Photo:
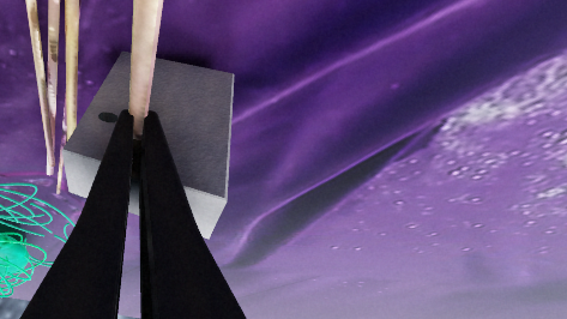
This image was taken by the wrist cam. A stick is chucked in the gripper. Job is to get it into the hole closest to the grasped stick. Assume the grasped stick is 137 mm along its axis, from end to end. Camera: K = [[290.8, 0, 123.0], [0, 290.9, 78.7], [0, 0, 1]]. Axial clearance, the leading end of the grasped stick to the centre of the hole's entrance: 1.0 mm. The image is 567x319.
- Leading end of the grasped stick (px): (136, 135)
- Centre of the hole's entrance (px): (108, 117)
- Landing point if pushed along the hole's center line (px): (136, 137)
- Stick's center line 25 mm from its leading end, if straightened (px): (141, 68)
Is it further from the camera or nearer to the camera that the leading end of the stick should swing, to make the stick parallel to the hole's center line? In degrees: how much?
19.2 deg nearer
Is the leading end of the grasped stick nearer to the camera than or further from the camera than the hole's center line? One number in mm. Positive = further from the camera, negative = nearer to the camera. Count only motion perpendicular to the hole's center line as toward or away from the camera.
-8
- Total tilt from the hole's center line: 19.2 deg
